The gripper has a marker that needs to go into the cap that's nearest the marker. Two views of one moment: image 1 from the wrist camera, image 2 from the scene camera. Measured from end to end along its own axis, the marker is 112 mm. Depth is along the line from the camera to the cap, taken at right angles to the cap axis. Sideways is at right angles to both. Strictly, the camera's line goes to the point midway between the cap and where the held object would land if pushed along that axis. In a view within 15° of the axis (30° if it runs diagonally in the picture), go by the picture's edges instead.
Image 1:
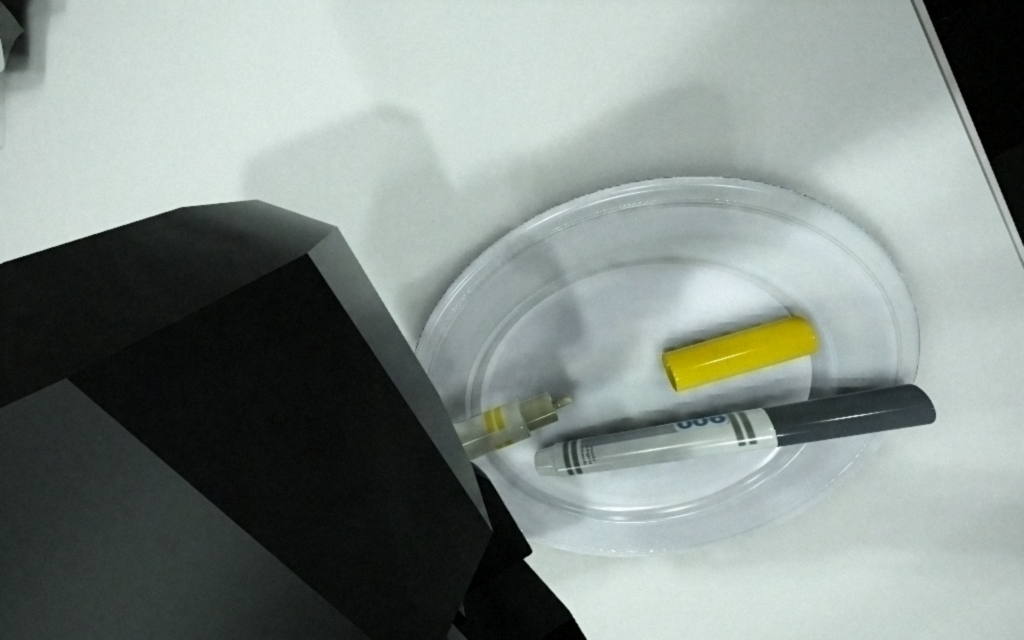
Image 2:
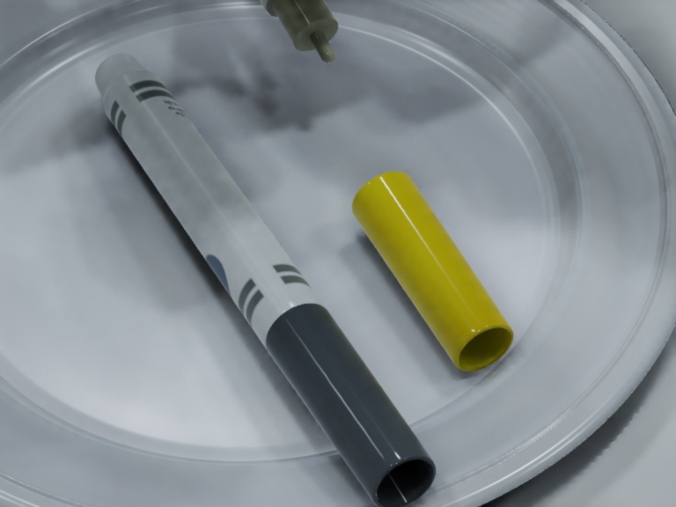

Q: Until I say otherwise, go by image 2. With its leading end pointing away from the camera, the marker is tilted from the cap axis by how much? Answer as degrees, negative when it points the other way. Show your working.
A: Leading end at [331, 61]
10 mm back along its center line: [311, 27]
If it were straight, that would be at [311, 32]
The difference has a component of 4.1 px nearer to the camera
At about 2.9 px/mm, that's 4.1 / 2.9 = 1.4 mm
Its rear end leans asin(1.4 / 10) = 8° that way, so its leading end points further from the camera
Answer: 8

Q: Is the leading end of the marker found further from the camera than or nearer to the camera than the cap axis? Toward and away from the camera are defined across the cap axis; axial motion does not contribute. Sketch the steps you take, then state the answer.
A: Image 2: leading end at [331, 61], cap at [381, 196]
Image 1: leading end at [573, 398], cap at [669, 372]
Let g be the gap along the axis, d the offset away from image 2's camera, and s the offset to the right in image 2
s ≈ 7.4 mm
In image 2 it looks 30.5 mm out along the axis: 0.81 g - 0.58 d + 0.01 s = 30.5
In image 1 it looks -0.6 mm across the axis (down is positive): -0.9 d - 0.43 s = -0.6
Solving: g = 35.5 mm, d = -2.9 mm
Answer: nearer

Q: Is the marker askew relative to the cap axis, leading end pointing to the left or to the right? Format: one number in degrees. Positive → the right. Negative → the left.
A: -4
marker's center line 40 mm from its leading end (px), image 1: [472, 437]
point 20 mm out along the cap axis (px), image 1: [615, 388]
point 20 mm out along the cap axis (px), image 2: [339, 133]
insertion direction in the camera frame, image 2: [0.45, 0.69, -0.57]
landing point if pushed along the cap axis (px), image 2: [406, 170]
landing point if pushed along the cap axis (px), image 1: [672, 369]

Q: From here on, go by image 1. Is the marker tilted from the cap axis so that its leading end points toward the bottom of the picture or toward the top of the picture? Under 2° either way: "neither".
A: up

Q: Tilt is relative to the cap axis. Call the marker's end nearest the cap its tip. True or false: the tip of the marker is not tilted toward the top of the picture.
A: False

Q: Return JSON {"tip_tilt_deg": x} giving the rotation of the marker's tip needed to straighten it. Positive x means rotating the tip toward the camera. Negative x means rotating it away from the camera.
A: {"tip_tilt_deg": 7}

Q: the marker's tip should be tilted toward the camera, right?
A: yes
